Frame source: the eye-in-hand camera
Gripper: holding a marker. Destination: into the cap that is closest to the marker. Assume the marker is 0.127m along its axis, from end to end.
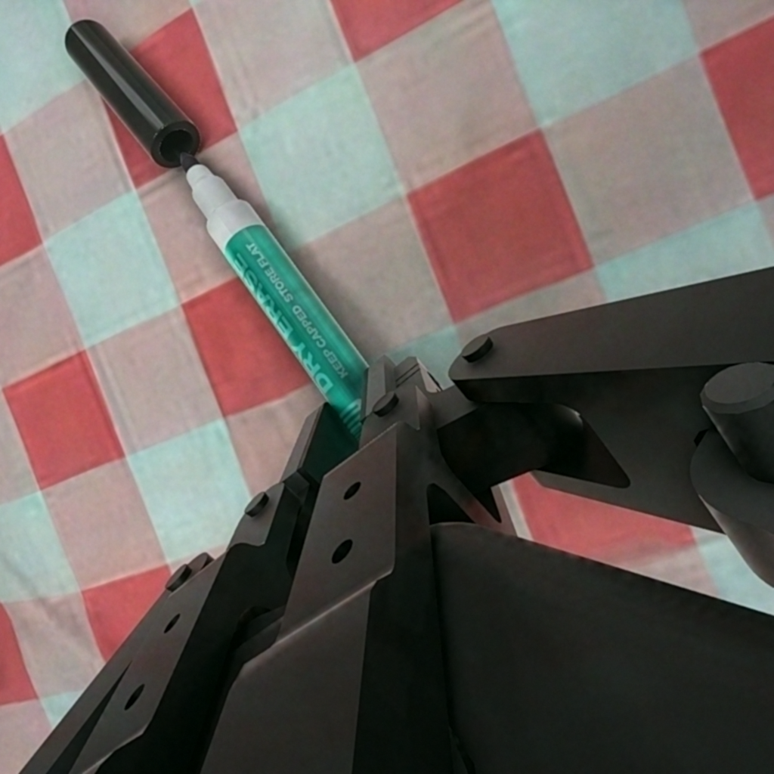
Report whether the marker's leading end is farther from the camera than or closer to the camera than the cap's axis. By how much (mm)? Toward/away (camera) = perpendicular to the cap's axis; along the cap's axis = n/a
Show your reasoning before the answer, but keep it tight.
Leading end at (182, 154), cap at (177, 146)
Gap along the axis ≈ 1.7 mm
Pushed straight in, it lands at (179, 150)
Its miss has a component of 4.5 px farther from the camera
Scale that way ≈ 2.58 px/mm
Offset = 4.5 / 2.58 = 1.7 mm
Final answer: 1.7 mm farther
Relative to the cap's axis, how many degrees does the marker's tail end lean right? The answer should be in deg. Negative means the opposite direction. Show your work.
Leading end at (182, 154)
50 mm back along its center line: (273, 279)
If it were straight, that would be at (286, 275)
The difference has a component of 12.7 px left
At about 3.41 px/mm, that's 12.7 / 3.41 = 3.7 mm
Its tail end leans asin(3.7 / 50) = 4° that way, so its leading end points right
Final answer: -4
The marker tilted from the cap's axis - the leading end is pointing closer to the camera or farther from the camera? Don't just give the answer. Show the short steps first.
If it were straight, the marker would be seen about 51° from end-on
It's seen about 47° from end-on
Its tail end leans 51 - 47 = 4° closer to the camera, so its leading end points farther from the camera
Final answer: farther
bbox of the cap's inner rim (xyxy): [159, 129, 193, 161]
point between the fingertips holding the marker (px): (370, 421)
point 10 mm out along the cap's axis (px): (197, 170)
